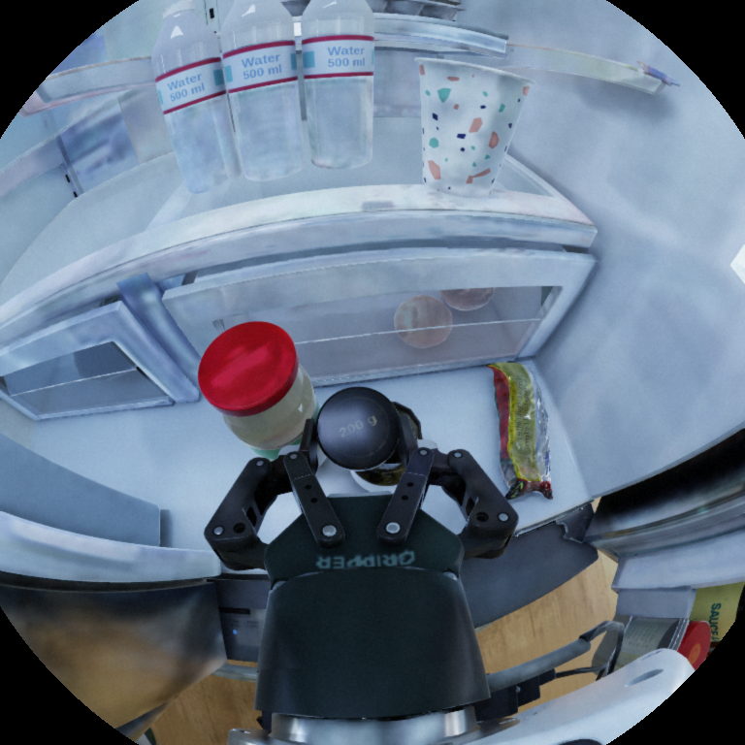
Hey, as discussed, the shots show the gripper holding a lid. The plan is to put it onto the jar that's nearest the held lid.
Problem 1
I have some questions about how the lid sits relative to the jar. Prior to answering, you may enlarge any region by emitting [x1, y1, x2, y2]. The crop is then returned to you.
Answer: [260, 310, 490, 540]
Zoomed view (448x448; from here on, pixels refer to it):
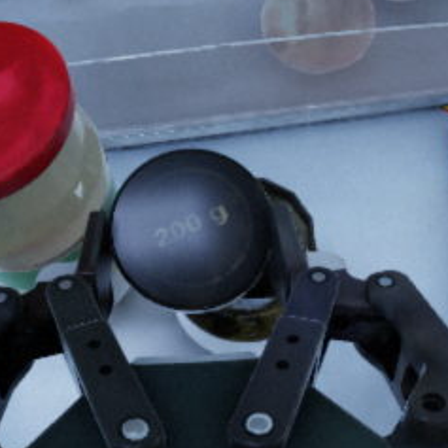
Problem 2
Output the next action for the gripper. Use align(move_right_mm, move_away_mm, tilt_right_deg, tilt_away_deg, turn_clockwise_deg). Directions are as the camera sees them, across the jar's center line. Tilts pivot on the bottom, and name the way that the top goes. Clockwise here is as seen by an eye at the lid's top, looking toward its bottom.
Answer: align(21.9, 5.7, -1, 10, 0)
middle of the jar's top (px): [250, 235]
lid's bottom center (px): [191, 233]
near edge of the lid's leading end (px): [187, 313]
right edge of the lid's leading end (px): [272, 236]
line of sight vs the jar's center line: 21°
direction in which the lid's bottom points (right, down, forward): [-0.02, 0.37, 0.93]
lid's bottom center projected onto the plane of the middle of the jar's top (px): [193, 247]
